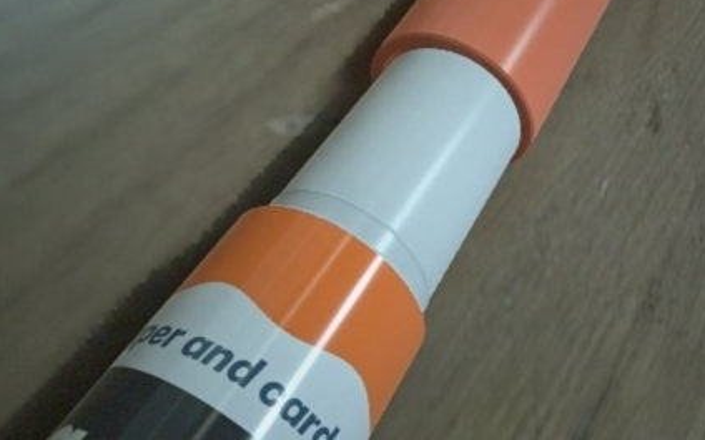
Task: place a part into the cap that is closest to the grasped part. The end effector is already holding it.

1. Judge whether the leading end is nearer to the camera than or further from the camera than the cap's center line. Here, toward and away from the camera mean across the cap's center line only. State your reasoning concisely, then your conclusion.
Leading end at (449, 112), cap at (447, 107)
Gap along the axis ≈ 1.9 mm
Pushed straight in, it lands at (455, 103)
Its miss has a component of 7.4 px nearer to the camera
Scale that way ≈ 4.47 px/mm
Offset = 7.4 / 4.47 = 1.7 mm
So: nearer
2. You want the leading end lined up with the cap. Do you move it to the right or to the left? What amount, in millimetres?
0.5 mm left
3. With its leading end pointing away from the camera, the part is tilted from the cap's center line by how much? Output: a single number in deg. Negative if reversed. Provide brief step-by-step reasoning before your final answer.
If it were straight, the part would be seen about 53° from end-on
It's seen about 46° from end-on
Its tail end leans 53 - 46 = 7° nearer to the camera, so its leading end points further from the camera
So: 7
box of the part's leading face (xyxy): [382, 47, 521, 170]
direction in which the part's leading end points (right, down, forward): [0.46, -0.65, 0.61]
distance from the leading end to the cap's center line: 1.7 mm
